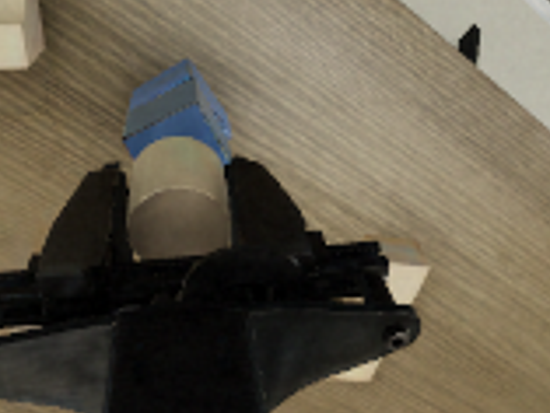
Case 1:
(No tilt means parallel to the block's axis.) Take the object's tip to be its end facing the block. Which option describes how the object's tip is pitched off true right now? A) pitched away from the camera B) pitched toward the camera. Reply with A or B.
B
